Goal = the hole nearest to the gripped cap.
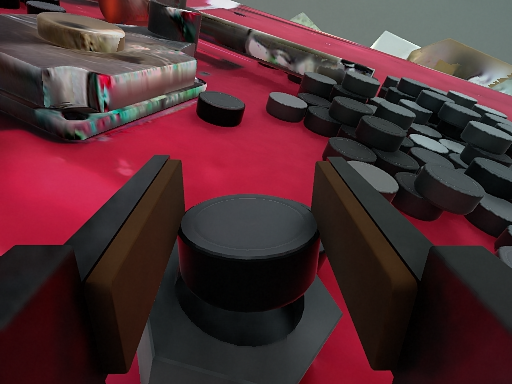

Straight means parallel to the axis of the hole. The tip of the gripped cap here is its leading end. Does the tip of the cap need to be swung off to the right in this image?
No.
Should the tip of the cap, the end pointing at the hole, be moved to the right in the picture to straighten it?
No
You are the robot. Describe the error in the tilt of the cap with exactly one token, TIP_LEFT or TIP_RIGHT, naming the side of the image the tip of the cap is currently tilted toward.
TIP_RIGHT
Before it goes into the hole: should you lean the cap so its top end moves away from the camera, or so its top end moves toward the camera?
toward
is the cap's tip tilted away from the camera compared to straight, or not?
no
